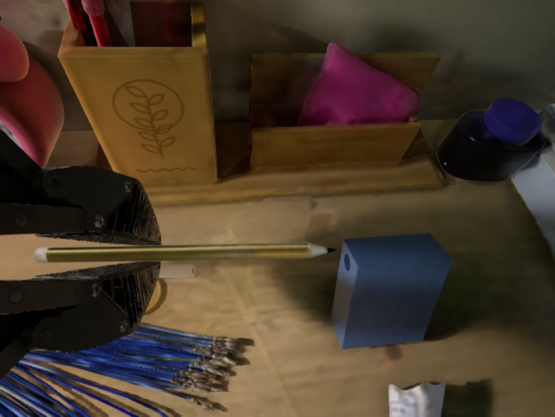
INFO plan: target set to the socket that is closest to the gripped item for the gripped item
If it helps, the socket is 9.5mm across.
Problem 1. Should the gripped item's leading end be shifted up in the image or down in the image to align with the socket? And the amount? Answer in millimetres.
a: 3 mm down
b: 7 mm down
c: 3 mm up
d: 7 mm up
b
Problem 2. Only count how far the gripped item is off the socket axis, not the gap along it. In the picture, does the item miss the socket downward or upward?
It misses upward in the picture.
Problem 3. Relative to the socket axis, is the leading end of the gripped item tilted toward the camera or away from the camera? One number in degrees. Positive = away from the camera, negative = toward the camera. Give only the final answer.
-6
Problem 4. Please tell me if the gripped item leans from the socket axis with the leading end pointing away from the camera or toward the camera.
Toward
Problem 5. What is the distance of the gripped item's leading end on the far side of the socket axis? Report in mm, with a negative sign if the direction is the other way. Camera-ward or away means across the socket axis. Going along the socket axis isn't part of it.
2
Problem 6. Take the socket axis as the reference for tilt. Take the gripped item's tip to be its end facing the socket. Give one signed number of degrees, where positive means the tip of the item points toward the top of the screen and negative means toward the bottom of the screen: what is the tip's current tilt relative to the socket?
-3
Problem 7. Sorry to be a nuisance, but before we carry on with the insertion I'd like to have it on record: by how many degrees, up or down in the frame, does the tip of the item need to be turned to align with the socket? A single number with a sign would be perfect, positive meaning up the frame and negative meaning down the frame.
+3°
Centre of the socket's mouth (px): [347, 262]
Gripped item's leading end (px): [335, 249]
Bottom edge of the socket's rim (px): [348, 271]
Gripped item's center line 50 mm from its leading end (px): [246, 251]
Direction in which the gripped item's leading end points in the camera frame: [1.00, -0.01, 0.03]
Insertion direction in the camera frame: [0.99, -0.05, 0.15]
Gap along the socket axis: 5 mm
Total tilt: 7°
